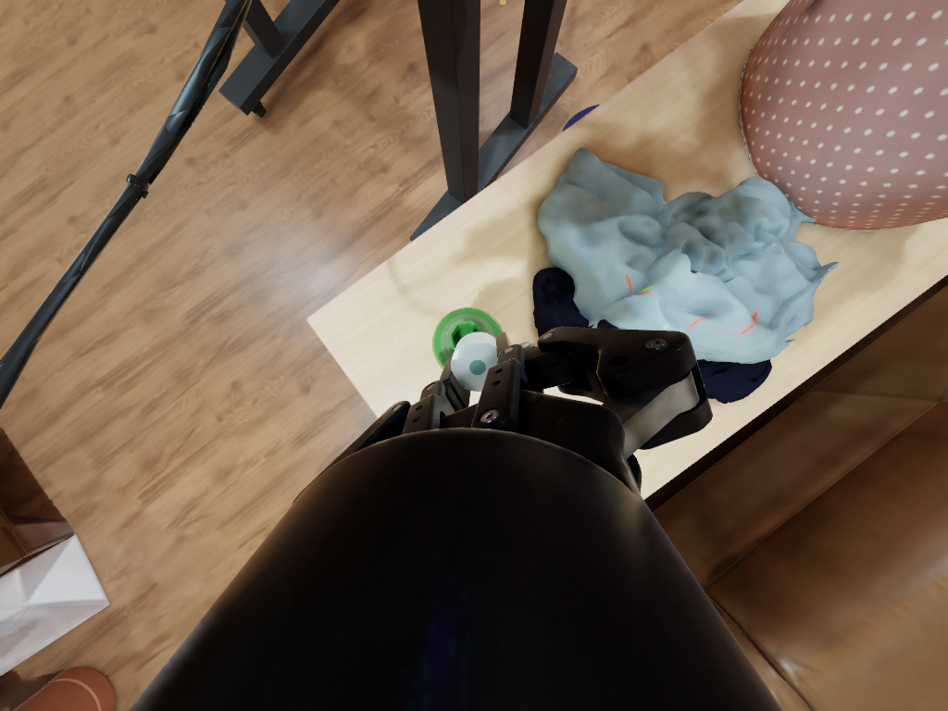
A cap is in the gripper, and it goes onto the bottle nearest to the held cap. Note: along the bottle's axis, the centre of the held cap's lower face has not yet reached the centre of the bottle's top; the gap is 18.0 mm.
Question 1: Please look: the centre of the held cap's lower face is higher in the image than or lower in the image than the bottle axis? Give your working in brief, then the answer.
Lower end at (478, 355), bottle at (466, 338)
Gap along the axis ≈ 18.0 mm
Pushed straight on, it lands at (478, 355)
Its miss has a component of 17.4 px toward the bottom of the picture
Scale that way ≈ 1.46 px/mm
Offset = 17.4 / 1.46 = 11.9 mm
Answer: lower
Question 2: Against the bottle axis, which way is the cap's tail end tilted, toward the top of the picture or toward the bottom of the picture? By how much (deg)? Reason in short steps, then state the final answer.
Lower end at (478, 355)
20 mm back along its center line: (477, 367)
If it were straight, that would be at (479, 354)
The difference has a component of 12.7 px toward the bottom of the picture
At about 1.83 px/mm, that's 12.7 / 1.83 = 6.9 mm
Its tail end leans asin(6.9 / 20) = 20° that way, so its lower end points toward the top of the picture
Answer: down, 20 deg
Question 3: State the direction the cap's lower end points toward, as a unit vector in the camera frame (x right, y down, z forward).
[0.05, -0.33, 0.94]
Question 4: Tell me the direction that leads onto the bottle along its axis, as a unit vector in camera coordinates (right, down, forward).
[0.00, 0.02, 1.00]
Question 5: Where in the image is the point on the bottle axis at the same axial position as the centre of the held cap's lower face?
(465, 335)
